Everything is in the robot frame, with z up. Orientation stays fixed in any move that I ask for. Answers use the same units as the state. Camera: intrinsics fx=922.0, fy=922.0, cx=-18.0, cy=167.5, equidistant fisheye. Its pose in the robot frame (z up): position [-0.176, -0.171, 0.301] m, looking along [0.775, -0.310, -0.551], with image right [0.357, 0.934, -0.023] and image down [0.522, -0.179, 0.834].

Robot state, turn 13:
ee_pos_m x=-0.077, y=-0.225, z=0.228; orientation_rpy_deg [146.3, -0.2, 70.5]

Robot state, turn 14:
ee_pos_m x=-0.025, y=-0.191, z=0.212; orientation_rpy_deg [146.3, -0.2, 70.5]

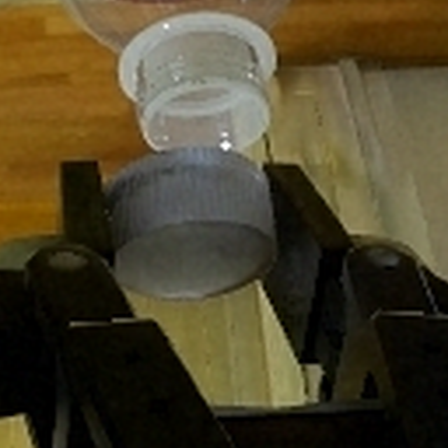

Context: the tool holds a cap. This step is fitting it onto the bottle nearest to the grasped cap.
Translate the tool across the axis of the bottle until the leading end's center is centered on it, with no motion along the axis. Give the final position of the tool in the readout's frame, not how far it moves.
x=-0.022, y=-0.186, z=0.212
